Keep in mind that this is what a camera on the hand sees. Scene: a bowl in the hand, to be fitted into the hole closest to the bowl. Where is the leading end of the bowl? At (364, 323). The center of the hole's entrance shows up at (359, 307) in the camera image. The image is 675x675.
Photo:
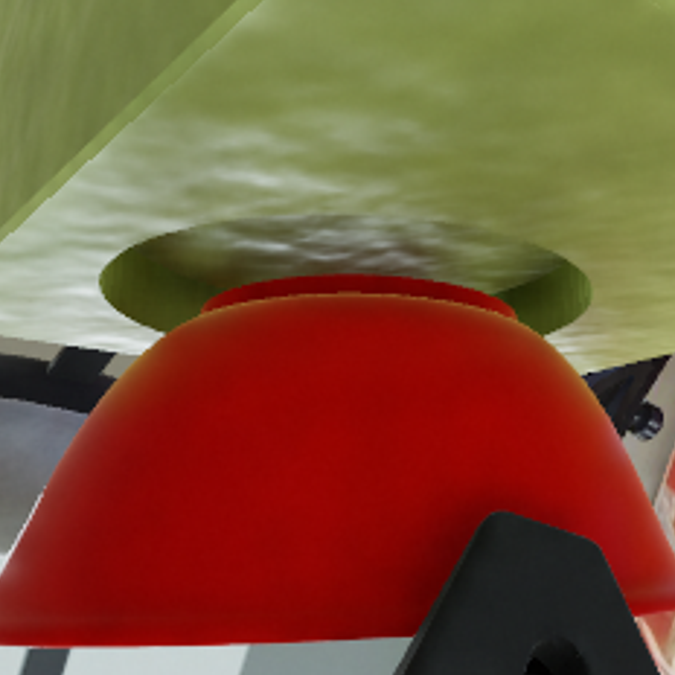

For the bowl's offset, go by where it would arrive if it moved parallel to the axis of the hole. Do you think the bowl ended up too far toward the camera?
No

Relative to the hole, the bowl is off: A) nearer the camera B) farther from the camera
B

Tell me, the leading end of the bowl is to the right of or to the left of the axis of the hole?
right

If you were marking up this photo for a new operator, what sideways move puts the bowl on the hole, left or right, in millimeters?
Left, 0.8 mm
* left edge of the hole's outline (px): (108, 303)
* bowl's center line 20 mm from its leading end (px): (362, 436)
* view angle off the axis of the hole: 73 deg
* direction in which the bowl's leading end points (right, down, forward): [-0.03, -0.97, 0.25]
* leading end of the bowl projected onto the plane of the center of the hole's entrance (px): (364, 318)
